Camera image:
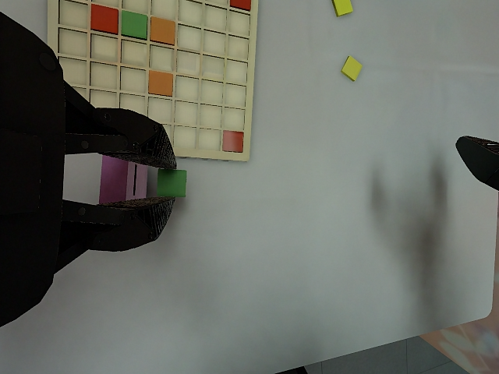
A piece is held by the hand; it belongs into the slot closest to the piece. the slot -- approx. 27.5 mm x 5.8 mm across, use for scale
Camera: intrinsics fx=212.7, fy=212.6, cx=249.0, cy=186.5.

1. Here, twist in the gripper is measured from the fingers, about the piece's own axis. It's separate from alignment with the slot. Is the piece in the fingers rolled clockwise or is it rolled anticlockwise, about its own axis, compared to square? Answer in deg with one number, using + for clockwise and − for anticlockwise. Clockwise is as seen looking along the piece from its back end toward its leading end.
-1
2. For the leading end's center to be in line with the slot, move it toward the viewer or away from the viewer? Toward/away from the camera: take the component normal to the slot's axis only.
Away
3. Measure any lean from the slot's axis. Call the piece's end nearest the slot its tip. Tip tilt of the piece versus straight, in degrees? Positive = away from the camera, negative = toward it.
+5°
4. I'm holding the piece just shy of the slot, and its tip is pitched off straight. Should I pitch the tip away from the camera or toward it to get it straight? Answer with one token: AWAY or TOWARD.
TOWARD
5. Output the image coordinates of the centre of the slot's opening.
[135, 179]
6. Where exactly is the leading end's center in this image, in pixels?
[157, 182]
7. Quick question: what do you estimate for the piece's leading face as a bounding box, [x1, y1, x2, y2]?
[156, 168, 159, 196]
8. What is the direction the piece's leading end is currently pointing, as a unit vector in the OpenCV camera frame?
[-0.99, -0.05, -0.16]
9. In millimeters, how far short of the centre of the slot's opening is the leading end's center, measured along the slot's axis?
22 mm
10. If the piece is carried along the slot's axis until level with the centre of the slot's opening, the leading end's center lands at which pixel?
[131, 181]
